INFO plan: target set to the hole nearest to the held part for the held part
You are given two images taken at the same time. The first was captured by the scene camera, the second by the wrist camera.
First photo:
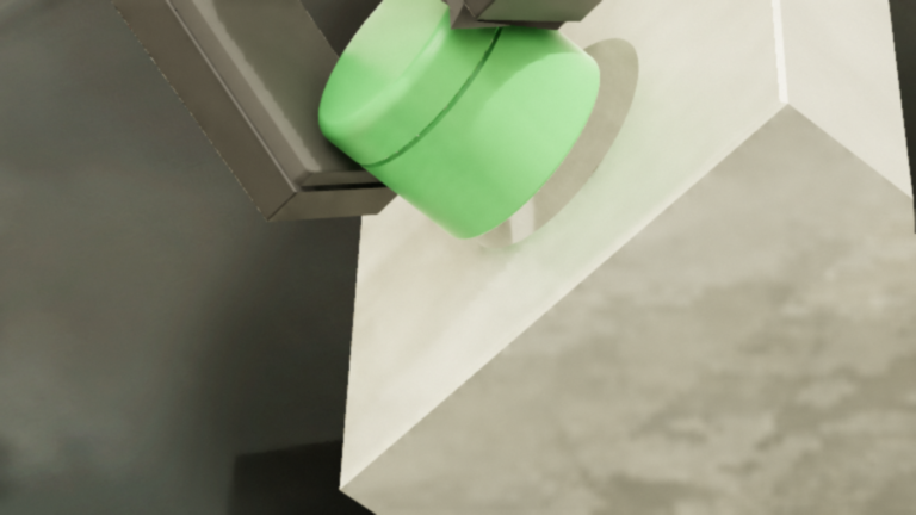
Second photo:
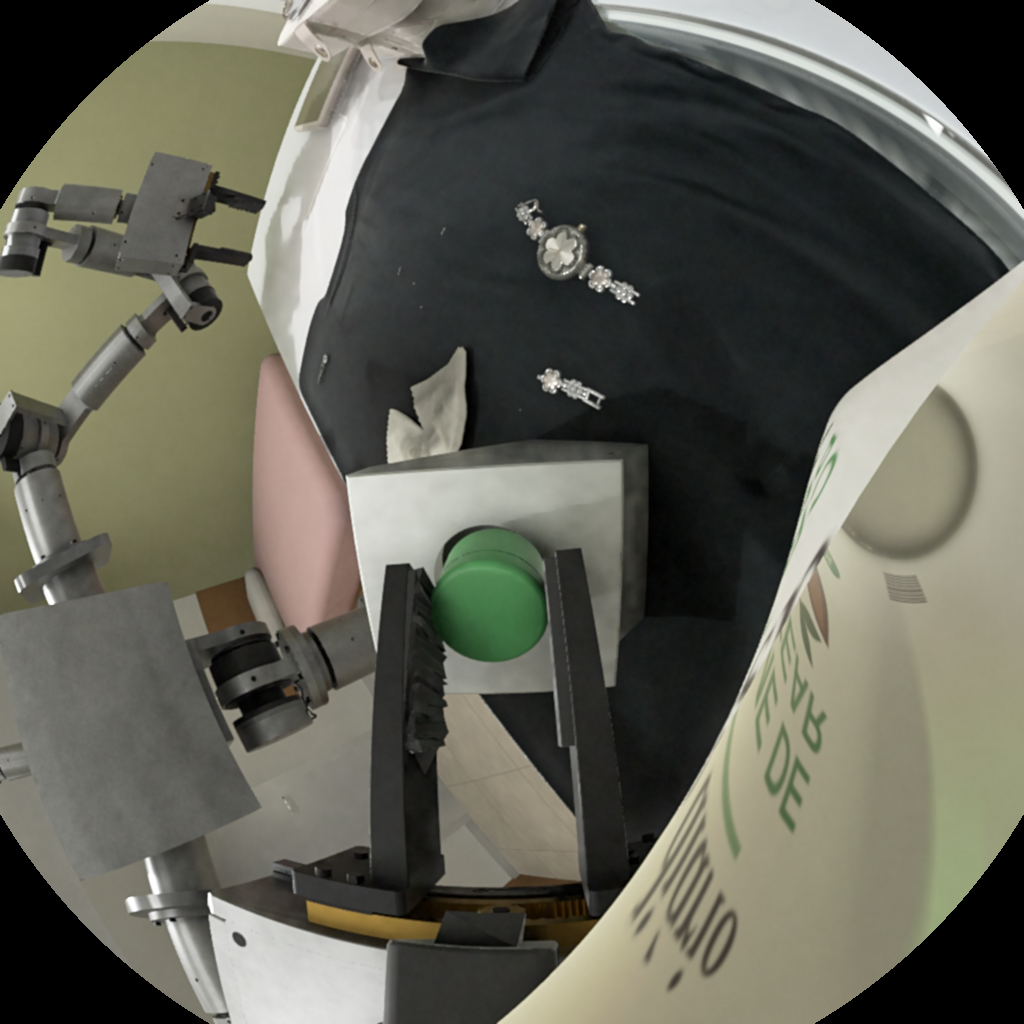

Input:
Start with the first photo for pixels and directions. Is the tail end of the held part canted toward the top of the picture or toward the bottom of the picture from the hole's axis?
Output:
up
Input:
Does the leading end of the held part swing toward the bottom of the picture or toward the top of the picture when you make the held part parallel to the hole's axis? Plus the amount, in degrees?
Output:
2° up
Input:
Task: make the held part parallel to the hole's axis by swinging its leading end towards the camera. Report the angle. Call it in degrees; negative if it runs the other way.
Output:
-2
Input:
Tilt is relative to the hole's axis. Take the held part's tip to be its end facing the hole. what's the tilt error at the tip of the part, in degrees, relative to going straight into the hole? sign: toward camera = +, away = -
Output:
+2°
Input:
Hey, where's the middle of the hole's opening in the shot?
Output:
[553, 142]
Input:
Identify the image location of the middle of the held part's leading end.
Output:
[523, 148]
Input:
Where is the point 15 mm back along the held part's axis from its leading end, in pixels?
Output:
[444, 85]
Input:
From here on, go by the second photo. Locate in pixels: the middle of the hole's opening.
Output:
[487, 577]
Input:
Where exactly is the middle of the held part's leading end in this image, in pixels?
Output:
[494, 576]
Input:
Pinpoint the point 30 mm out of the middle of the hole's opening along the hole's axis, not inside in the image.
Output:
[479, 620]
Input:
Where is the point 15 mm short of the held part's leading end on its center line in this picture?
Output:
[491, 598]
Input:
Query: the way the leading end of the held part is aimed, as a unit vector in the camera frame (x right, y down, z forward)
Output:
[0.03, -0.28, 0.96]
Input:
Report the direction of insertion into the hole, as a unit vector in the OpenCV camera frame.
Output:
[0.01, -0.23, 0.97]
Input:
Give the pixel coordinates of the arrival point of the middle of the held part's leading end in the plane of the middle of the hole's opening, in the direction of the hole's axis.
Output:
[495, 572]
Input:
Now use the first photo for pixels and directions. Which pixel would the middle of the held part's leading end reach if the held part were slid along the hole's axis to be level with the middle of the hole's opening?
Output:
[540, 160]
